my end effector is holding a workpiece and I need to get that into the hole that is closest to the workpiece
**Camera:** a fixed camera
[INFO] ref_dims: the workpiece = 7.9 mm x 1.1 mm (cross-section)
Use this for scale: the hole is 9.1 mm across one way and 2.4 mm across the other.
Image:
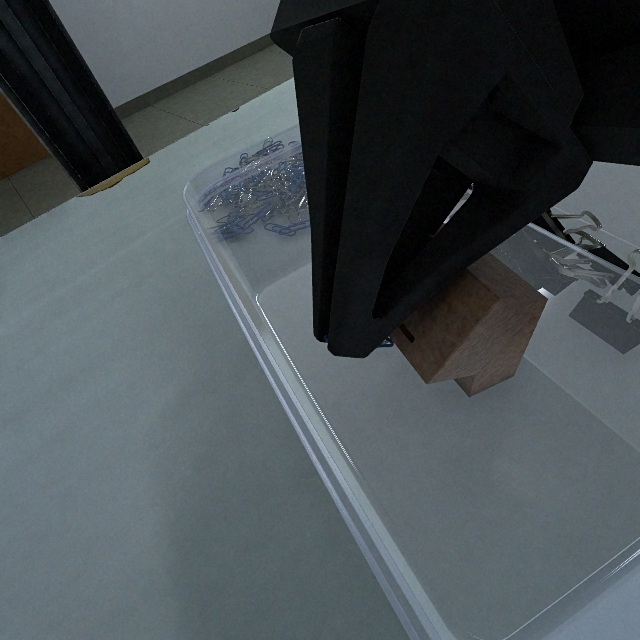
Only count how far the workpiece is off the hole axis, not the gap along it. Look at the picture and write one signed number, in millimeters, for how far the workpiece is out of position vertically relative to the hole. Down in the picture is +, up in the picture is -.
+2.5 mm
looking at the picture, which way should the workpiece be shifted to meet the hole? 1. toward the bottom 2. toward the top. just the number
2
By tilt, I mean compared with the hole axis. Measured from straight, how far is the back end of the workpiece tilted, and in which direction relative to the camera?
2°, toward the camera
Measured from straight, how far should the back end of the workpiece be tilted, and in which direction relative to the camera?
2°, away from the camera
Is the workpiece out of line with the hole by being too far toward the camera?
No
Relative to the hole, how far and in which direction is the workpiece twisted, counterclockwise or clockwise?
It's twisted 14° counterclockwise.
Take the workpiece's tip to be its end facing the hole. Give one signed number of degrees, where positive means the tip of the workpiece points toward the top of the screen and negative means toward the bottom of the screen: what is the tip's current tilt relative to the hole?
-3
